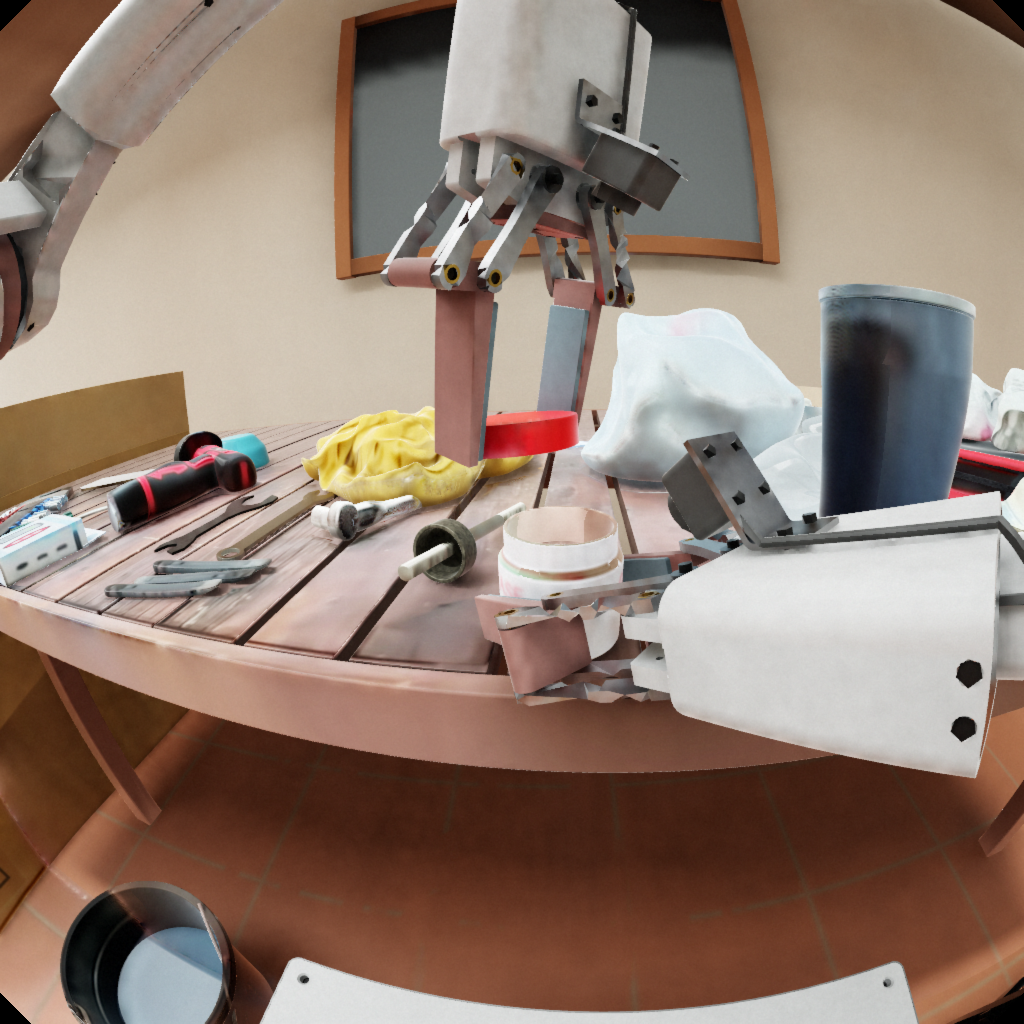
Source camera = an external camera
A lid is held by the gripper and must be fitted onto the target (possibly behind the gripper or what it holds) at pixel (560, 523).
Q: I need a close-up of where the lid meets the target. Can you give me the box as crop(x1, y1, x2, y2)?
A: crop(380, 250, 750, 620)
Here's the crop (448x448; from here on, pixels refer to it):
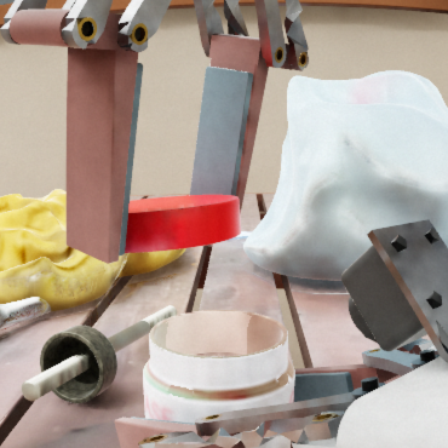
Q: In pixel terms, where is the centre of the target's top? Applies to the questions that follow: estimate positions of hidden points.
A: (218, 331)
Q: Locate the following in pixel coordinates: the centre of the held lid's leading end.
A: (162, 238)
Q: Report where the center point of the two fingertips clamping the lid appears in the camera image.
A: (158, 241)
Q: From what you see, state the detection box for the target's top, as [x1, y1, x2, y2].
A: [148, 309, 287, 358]
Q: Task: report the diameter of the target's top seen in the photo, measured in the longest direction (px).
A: 139
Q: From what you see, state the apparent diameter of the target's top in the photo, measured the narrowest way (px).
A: 49
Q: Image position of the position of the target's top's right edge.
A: (287, 328)
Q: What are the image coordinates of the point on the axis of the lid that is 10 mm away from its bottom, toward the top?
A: (159, 210)
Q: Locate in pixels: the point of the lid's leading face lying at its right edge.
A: (241, 231)
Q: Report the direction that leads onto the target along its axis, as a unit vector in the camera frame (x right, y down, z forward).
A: [0.05, 0.95, 0.32]
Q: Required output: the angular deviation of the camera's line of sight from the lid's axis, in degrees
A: 82
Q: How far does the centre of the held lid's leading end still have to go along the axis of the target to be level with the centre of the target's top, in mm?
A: 34.5 mm
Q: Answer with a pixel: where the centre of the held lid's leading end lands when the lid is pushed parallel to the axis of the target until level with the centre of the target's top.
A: (166, 329)
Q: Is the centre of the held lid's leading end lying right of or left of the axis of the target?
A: left
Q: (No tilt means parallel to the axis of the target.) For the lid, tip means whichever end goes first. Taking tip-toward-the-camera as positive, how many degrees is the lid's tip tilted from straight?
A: 3 degrees
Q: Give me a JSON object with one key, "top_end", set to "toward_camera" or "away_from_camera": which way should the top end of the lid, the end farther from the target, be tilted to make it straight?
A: {"top_end": "toward_camera"}
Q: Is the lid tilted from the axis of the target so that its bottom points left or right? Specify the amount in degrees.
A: 3 degrees right
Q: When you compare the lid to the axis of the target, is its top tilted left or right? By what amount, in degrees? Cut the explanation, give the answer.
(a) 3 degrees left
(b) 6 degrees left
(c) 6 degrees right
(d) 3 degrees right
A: a
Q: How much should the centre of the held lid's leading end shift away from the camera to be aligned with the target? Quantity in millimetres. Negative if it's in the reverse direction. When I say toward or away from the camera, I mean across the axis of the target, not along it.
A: -2.8
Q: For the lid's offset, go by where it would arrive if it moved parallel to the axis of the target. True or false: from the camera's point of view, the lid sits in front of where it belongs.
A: False
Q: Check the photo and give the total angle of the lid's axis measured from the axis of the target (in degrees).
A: 4
